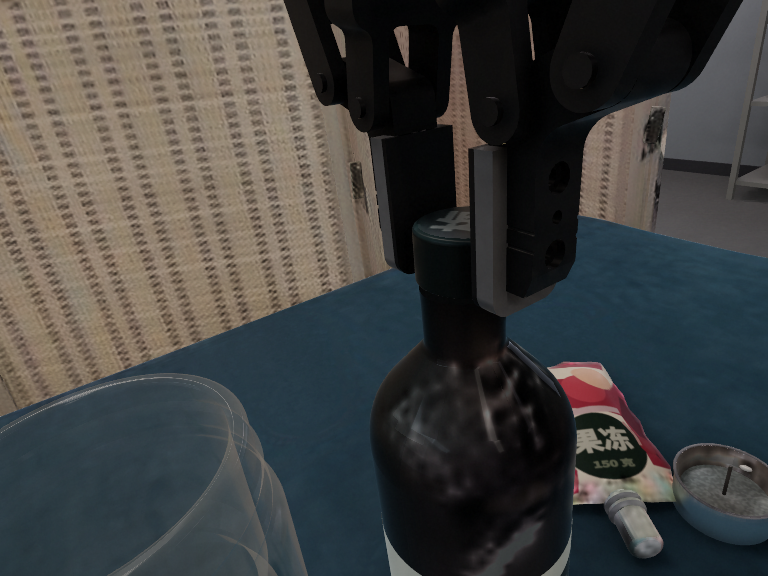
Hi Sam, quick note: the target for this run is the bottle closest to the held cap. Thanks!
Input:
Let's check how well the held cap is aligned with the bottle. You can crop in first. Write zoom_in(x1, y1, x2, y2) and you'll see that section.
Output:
zoom_in(390, 160, 600, 370)
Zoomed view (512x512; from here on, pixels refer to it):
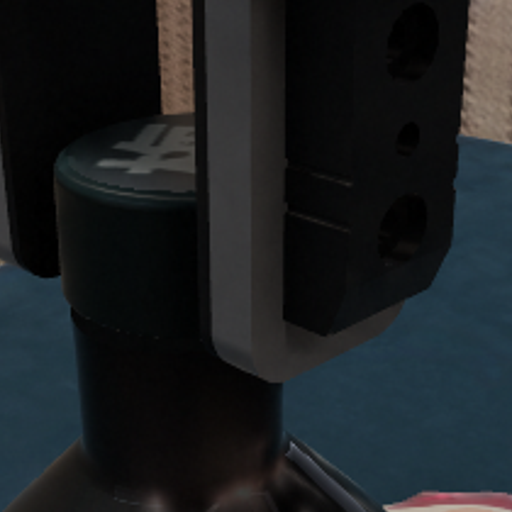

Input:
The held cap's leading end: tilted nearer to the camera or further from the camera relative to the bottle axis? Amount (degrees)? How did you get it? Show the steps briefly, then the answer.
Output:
Leading end at [198, 280]
10 mm back along its center line: [196, 193]
If it were straight, that would be at [194, 194]
The difference has a component of 0.6 px further from the camera
At about 3.37 px/mm, that's 0.6 / 3.37 = 0.2 mm
Its tail end leans asin(0.2 / 10) = 1° that way, so its leading end points nearer to the camera
Final answer: 1 deg nearer

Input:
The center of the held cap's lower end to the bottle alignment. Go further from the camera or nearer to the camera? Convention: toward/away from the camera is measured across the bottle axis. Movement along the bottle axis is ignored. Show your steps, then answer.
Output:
Leading end at [198, 280], bottle at [174, 303]
Gap along the axis ≈ 5.0 mm
Pushed straight on, it lands at [199, 321]
Its miss has a component of 18.4 px nearer to the camera
Scale that way ≈ 3.92 px/mm
Offset = 18.4 / 3.92 = 4.7 mm
Final answer: further

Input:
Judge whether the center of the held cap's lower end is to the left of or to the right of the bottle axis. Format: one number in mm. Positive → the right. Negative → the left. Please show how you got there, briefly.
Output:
Leading end at [198, 280], bottle at [174, 303]
Gap along the axis ≈ 5.0 mm
Pushed straight on, it lands at [199, 321]
Its miss has a component of 24.2 px to the right
Scale that way ≈ 8.98 px/mm
Offset = 24.2 / 8.98 = 2.7 mm
Final answer: 2.7

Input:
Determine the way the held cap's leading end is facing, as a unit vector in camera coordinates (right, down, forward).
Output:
[0.09, 0.90, 0.42]

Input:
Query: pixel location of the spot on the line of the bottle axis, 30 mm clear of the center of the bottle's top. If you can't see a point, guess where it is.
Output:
[160, 44]

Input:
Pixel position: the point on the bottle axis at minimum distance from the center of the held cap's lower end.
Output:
[172, 264]
